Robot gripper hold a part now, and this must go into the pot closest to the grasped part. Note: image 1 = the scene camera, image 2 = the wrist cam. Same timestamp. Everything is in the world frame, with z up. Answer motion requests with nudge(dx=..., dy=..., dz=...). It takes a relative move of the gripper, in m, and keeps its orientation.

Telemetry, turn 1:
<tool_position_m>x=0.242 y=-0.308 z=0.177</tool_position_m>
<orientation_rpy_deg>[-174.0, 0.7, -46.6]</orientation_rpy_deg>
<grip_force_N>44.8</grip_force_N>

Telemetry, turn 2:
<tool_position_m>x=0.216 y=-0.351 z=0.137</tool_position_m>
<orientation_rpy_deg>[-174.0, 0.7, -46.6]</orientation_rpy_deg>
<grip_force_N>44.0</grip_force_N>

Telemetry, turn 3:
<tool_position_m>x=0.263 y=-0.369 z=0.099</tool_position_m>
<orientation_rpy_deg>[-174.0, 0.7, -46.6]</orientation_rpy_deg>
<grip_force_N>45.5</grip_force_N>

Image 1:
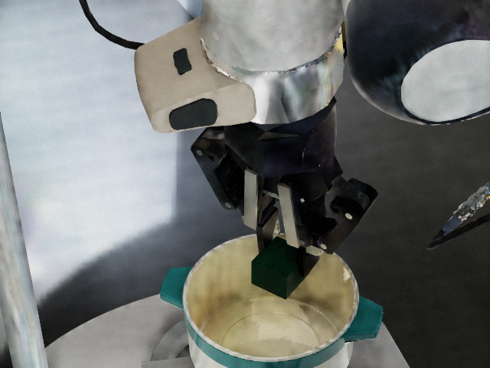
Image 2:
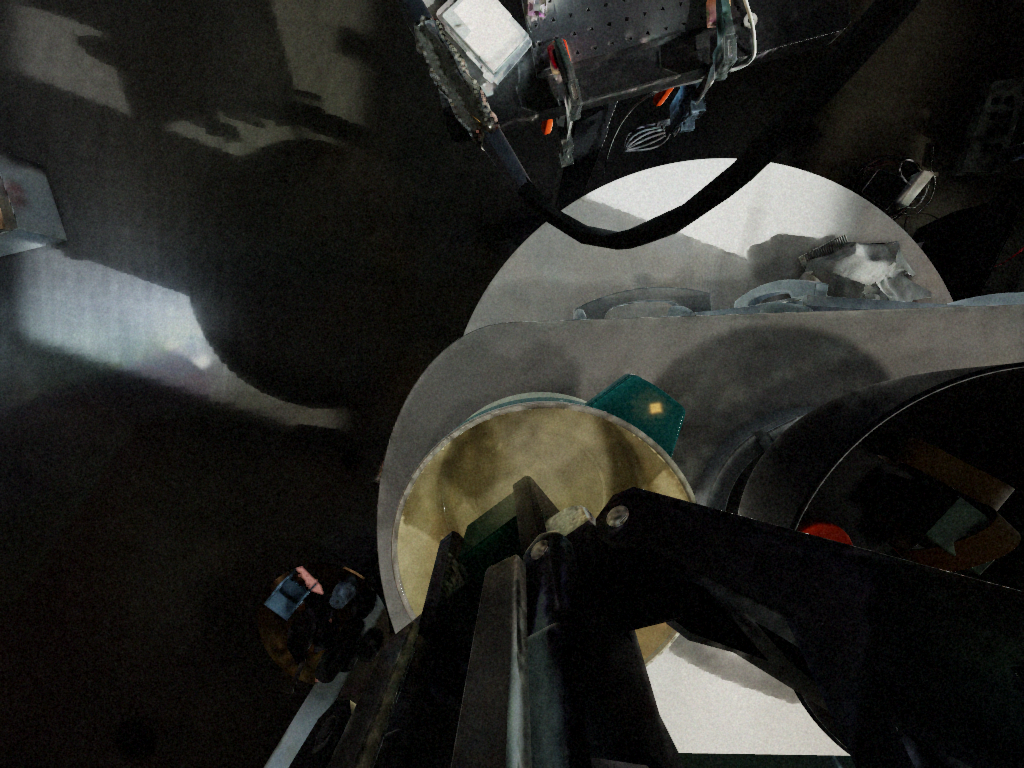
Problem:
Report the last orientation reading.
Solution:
[-174.0, 0.7, -46.6]
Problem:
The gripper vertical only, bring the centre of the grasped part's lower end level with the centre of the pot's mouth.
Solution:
nudge(dx=0.000, dy=0.000, dz=-0.002)
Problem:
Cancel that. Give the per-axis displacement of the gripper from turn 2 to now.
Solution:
x=0.047 y=-0.018 z=-0.038
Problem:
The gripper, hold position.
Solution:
nudge(dx=0.000, dy=0.000, dz=0.000)
